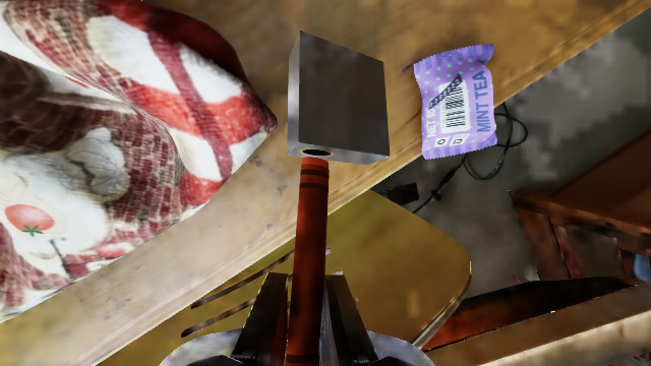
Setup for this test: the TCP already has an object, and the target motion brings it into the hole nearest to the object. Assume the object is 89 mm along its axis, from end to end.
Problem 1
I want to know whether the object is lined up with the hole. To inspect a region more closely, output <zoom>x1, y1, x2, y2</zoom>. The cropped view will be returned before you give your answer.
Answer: <zoom>220, 140, 380, 300</zoom>
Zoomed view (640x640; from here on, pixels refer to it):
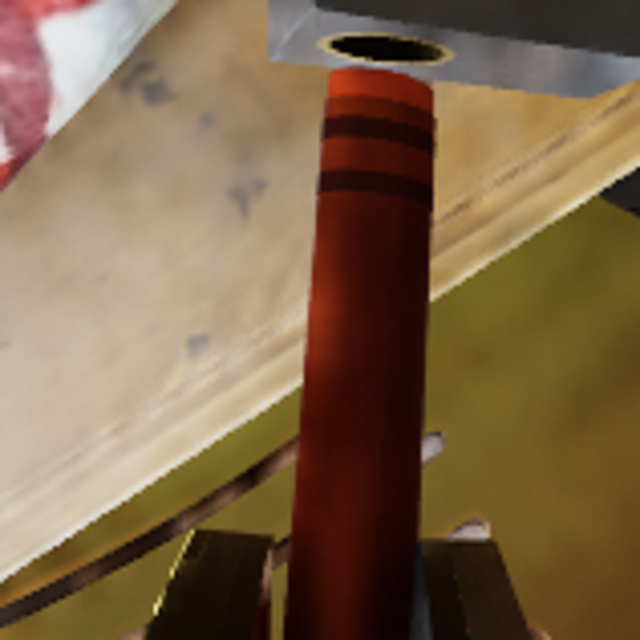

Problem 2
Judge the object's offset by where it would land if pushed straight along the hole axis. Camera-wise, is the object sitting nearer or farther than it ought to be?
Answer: nearer

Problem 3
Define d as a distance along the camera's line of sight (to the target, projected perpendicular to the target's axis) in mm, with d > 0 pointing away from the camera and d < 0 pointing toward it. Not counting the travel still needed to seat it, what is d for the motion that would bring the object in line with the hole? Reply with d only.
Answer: 3

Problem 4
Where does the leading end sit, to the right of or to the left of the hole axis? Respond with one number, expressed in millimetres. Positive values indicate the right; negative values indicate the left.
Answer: 0

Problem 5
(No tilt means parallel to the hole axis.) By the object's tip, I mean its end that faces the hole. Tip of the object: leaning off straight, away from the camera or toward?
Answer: Away

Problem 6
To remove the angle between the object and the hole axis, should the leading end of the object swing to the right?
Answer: no

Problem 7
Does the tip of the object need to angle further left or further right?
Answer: Further left

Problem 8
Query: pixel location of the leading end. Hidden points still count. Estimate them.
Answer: (383, 80)

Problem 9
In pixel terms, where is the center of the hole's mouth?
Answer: (387, 50)

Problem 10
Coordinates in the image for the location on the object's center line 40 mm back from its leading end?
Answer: (357, 507)

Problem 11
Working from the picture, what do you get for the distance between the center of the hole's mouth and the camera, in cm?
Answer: 9.1 cm

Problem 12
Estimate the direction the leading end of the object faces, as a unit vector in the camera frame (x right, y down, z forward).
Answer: [0.04, -0.96, 0.27]

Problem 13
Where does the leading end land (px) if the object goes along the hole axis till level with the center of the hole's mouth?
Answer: (383, 40)
